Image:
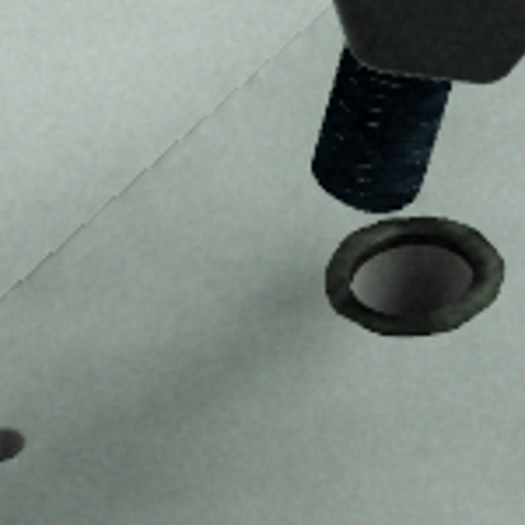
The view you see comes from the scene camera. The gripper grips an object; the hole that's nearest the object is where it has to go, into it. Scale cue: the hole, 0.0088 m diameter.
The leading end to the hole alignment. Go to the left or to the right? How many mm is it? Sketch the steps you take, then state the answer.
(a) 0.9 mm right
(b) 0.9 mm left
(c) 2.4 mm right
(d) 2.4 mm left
Leading end at [365, 178], hole at [411, 274]
Gap along the axis ≈ 7.6 mm
Pushed straight in, it lands at [375, 258]
Its miss has a component of 33.8 px to the left
Scale that way ≈ 13.93 px/mm
Offset = 33.8 / 13.93 = 2.4 mm
Final answer: c
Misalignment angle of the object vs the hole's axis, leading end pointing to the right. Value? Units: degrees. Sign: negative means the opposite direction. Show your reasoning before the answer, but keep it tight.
Leading end at [365, 178]
10 mm back along its center line: [395, 73]
If it were straight, that would be at [352, 69]
The difference has a component of 42.3 px to the right
At about 14.34 px/mm, that's 42.3 / 14.34 = 2.9 mm
Its upper end leans asin(2.9 / 10) = 17° that way, so its leading end points to the left
Final answer: -17
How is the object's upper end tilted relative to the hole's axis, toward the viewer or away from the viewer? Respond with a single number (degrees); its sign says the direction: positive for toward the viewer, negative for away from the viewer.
3
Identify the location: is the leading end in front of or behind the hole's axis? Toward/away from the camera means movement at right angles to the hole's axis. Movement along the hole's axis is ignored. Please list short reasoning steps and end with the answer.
Leading end at [365, 178], hole at [411, 274]
Gap along the axis ≈ 7.6 mm
Pushed straight in, it lands at [375, 258]
Its miss has a component of 19.7 px away from the viewer
Scale that way ≈ 9.14 px/mm
Offset = 19.7 / 9.14 = 2.2 mm
Final answer: Behind
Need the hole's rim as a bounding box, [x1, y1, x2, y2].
[350, 233, 472, 315]
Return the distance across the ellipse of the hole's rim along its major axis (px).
124
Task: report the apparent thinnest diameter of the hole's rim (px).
81
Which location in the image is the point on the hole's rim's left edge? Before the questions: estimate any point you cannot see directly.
[349, 281]
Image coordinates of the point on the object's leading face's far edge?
[362, 140]
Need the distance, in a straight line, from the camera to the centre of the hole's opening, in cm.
35.6 cm
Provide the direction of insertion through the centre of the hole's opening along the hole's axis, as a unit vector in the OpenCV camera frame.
[0.11, 0.77, 0.63]
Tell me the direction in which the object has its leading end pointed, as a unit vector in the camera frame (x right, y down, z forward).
[-0.19, 0.74, 0.65]
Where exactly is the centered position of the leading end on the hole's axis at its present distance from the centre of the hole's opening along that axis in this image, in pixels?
[401, 193]
